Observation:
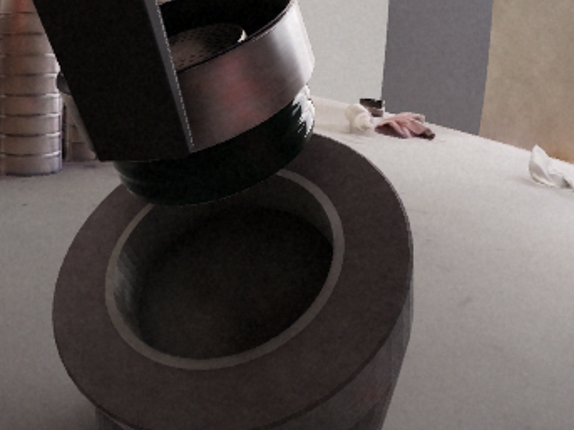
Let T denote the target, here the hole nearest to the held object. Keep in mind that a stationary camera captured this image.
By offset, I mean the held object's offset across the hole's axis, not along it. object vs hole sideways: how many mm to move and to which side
12.4 mm, left

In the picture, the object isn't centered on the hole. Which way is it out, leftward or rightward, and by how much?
Rightward, 12.4 mm

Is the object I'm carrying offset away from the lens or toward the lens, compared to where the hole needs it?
It's offset away from the lens.

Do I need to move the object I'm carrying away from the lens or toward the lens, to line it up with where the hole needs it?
I need to move it toward the lens.

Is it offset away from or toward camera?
Away

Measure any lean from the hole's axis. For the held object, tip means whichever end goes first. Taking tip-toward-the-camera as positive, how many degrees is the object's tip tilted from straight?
10 degrees

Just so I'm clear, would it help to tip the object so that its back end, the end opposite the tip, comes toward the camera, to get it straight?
Yes

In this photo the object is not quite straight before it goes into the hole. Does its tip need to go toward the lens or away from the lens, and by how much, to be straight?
Away from the lens, 10°
